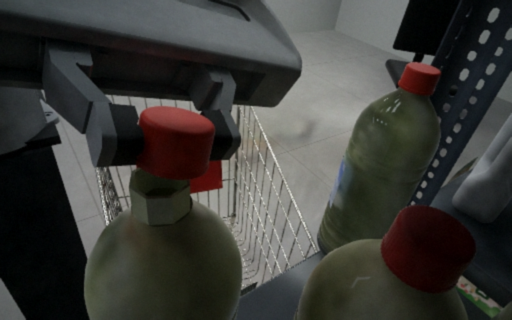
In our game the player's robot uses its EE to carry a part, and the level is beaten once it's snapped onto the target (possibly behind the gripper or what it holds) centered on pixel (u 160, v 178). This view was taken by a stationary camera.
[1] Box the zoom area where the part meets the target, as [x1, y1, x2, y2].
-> [70, 70, 240, 240]
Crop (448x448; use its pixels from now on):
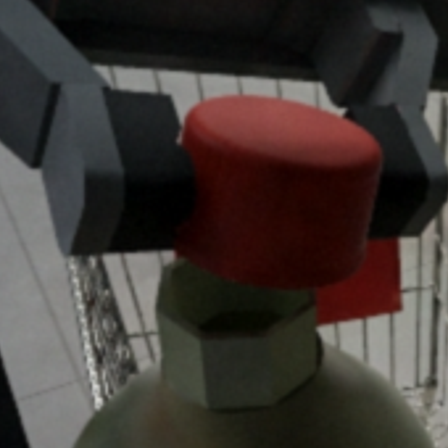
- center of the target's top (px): (237, 285)
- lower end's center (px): (267, 239)
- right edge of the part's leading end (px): (363, 251)
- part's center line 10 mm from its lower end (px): (278, 182)
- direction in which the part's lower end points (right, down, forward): [-0.28, 0.88, 0.39]
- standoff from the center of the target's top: 6 mm
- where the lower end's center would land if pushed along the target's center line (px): (268, 266)

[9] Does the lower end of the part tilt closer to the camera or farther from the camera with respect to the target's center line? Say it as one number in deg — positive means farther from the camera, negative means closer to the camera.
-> -10

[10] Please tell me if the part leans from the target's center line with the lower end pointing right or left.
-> left

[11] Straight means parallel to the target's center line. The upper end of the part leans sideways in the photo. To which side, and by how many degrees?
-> Right, 12°

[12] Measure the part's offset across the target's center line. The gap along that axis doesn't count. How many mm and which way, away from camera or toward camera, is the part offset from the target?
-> 4 mm away from the camera.
